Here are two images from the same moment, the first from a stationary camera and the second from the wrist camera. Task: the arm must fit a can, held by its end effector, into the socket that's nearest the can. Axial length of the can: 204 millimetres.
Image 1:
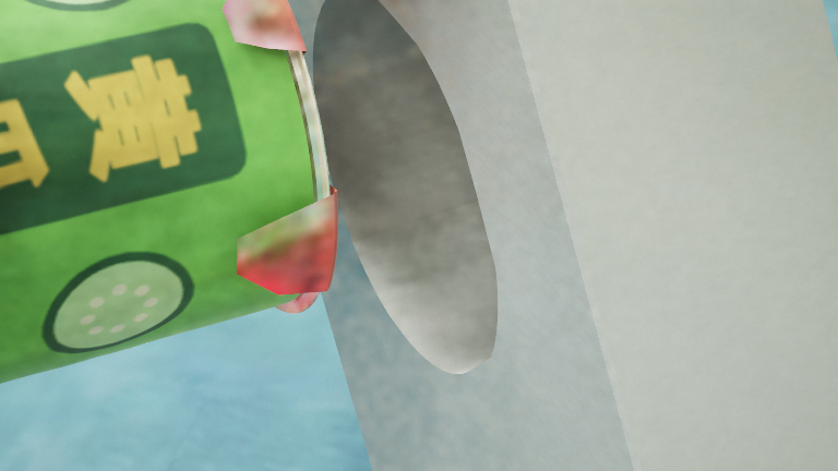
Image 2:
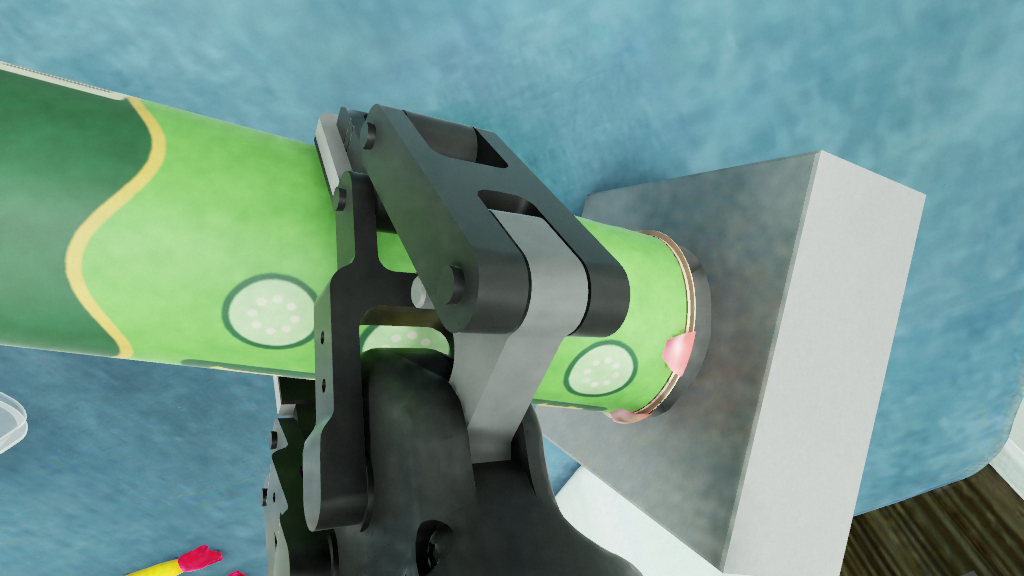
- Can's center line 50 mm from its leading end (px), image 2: [502, 302]
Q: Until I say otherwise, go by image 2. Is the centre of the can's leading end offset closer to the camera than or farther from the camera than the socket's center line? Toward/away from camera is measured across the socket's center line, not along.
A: Closer
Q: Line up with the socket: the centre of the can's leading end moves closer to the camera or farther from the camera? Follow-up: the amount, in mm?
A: Farther, 18.7 mm
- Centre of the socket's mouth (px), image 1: [398, 184]
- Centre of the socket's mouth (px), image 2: [650, 330]
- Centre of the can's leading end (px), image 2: [628, 326]
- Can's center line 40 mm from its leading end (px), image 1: [17, 170]
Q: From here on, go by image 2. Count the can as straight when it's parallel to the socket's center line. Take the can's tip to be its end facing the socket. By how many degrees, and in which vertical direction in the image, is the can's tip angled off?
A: 3° up
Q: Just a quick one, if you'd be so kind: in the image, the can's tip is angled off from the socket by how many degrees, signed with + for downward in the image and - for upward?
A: -3°
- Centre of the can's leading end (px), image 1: [251, 115]
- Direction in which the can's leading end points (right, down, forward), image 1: [0.89, -0.24, 0.39]
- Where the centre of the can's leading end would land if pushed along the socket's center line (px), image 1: [369, 79]
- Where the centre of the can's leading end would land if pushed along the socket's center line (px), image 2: [678, 338]
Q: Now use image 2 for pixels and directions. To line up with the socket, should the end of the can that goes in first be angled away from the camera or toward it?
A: toward
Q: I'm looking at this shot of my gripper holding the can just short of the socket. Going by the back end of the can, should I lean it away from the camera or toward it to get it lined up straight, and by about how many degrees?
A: Away from the camera, 3°
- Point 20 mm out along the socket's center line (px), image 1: [291, 218]
